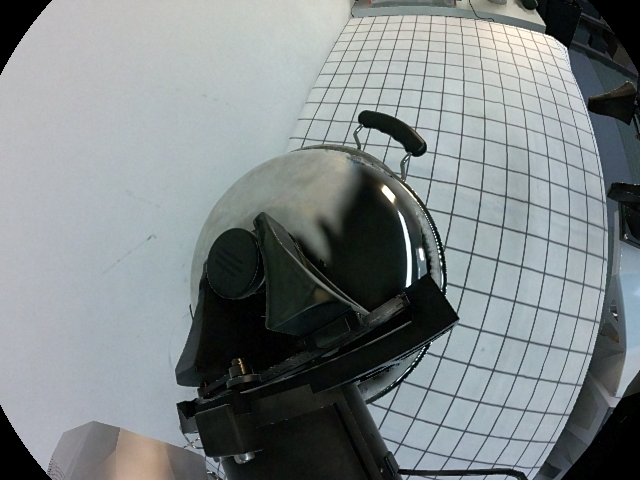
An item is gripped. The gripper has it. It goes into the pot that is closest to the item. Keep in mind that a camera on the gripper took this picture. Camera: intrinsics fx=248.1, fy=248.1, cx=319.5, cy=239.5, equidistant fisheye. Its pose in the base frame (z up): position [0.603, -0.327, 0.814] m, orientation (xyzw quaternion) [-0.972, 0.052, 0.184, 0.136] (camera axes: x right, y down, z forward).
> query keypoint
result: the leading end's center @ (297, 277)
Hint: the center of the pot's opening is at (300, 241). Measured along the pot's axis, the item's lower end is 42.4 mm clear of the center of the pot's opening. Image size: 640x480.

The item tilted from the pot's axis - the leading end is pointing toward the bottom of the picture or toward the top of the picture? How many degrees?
Up, 0.3 degrees
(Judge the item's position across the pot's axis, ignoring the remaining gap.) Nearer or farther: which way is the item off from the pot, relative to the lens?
Nearer
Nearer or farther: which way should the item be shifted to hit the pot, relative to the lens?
Farther
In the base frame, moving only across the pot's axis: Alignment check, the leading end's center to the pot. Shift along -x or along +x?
-x
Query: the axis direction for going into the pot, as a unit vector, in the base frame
[0.00, 0.00, -1.00]
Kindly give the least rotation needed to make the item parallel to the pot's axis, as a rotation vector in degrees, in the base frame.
[0, 0, 0]
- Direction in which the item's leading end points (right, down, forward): [0.37, 0.24, 0.90]
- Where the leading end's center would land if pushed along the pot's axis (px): (318, 282)
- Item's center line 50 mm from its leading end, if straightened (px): (259, 267)
